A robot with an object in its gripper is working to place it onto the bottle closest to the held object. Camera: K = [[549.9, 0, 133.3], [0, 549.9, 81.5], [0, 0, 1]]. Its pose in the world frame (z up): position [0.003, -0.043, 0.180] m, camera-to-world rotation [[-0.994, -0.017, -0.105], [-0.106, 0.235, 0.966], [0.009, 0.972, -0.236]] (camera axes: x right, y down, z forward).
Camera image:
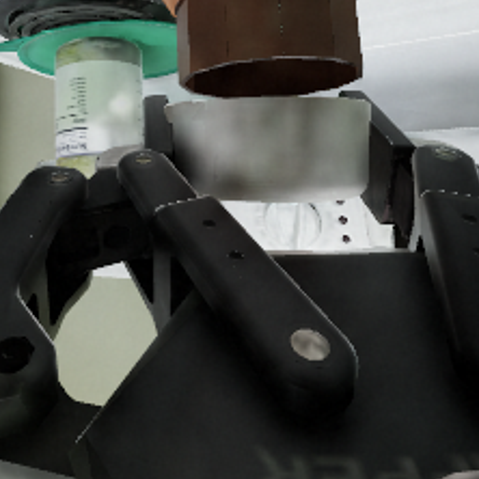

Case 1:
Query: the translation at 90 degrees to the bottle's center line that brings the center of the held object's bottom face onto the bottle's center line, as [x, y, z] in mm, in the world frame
[-0.1, -5.6, 0.0]
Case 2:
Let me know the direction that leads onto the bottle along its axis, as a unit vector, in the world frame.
[0.00, 0.00, -1.00]
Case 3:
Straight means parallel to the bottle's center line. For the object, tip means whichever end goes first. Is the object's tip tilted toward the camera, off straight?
Yes.
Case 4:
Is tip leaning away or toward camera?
toward
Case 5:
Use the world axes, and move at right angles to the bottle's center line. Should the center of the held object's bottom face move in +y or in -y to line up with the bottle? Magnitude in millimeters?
-y, 6 mm
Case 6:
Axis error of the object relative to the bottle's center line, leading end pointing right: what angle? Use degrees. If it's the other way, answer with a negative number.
2.0
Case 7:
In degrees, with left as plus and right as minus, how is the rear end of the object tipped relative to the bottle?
+2.0°
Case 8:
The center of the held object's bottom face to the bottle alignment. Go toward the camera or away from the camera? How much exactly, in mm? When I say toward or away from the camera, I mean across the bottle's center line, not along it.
Can't tell exactly from this view: somewhere between 14 mm toward and 3 mm toward. I'd look again from closer, or from another side.
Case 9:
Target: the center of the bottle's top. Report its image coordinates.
(269, 81)
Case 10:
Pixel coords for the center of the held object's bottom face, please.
(262, 105)
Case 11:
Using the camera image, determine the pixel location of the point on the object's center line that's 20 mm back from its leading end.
(264, 179)
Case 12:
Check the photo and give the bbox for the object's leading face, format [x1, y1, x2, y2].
[163, 96, 370, 111]
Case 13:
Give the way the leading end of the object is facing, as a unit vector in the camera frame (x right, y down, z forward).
[0.00, -0.99, 0.12]
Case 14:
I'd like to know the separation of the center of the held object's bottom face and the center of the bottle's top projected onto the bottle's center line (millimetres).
5 mm
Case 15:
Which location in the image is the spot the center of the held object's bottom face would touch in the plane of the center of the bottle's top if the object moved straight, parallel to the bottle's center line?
(261, 86)
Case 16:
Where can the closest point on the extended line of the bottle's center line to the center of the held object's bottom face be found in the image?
(270, 101)
